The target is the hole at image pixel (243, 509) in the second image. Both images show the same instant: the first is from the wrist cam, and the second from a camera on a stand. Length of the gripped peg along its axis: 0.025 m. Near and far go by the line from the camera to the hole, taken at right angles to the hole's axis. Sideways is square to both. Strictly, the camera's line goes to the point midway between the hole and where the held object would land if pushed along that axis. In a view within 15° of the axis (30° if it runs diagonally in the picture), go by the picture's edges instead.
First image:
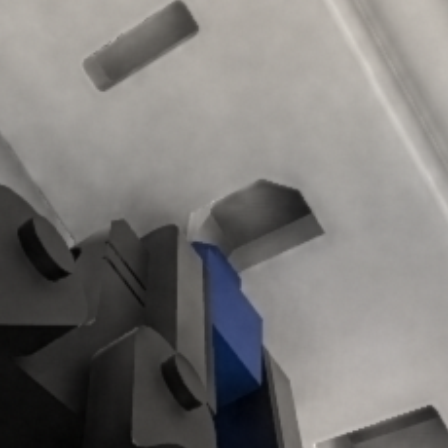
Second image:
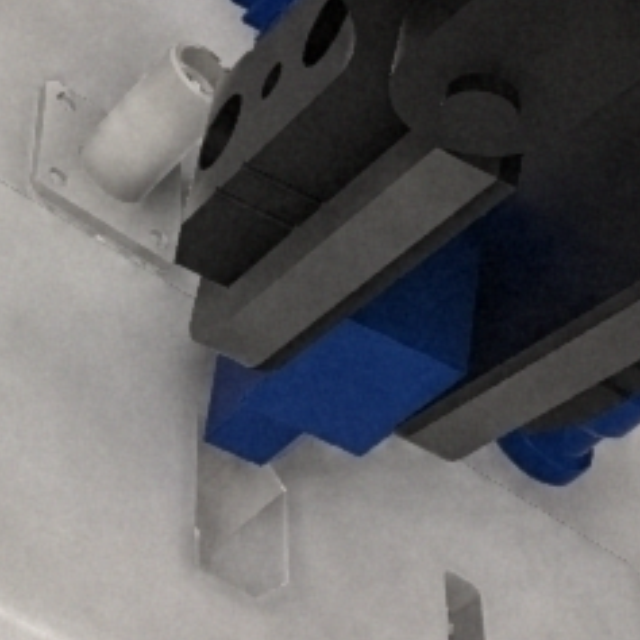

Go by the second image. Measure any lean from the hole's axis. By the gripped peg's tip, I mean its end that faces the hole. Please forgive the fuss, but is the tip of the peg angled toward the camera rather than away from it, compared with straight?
No
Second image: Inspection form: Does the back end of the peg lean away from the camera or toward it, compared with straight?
The back end leans 15.6° toward the camera.
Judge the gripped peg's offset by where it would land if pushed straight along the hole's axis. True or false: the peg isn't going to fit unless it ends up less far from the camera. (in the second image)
True
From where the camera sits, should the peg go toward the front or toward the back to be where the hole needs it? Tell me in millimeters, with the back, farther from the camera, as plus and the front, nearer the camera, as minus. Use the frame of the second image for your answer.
-9.0 mm
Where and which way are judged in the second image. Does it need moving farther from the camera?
No.
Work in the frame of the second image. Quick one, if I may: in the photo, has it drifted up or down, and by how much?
Up, 7.9 mm
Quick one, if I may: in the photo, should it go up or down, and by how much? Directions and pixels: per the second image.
Down, 7.9 mm
